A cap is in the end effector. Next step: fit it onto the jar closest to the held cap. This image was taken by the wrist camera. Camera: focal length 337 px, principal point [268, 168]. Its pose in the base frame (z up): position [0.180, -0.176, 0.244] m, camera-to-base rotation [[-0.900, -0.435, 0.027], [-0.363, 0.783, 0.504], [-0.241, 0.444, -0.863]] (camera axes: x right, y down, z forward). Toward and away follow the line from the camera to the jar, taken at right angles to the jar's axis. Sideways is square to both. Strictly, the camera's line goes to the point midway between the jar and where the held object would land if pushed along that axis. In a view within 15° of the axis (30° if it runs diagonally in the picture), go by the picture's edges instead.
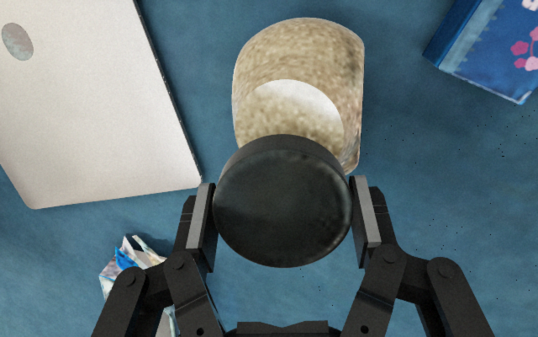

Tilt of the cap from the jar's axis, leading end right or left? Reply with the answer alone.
Left

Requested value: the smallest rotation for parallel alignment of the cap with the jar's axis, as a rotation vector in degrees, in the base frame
[-5, 10, 0]

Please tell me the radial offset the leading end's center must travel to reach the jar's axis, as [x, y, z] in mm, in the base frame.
[10.8, -27.1, 0.0]

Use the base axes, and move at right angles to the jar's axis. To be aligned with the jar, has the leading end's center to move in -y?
Yes

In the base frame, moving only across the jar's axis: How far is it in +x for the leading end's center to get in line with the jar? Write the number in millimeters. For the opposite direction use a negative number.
10.8

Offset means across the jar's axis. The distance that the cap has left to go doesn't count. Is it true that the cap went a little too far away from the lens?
Yes

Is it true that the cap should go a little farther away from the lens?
No

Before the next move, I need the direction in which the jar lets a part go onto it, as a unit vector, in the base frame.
[0.00, 0.00, -1.00]

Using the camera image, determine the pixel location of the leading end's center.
[282, 194]

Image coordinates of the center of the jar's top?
[287, 135]

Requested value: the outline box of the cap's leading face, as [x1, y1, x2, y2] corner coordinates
[218, 134, 347, 244]

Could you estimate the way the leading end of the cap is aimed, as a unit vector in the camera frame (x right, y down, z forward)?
[0.05, -0.45, 0.89]

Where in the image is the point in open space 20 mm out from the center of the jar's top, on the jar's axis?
[278, 151]

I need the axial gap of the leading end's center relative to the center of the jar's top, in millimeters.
7.5

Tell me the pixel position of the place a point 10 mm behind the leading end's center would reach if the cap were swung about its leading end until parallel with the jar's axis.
[278, 204]

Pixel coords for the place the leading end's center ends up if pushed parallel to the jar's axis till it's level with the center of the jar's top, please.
[285, 186]

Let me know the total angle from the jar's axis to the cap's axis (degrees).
11
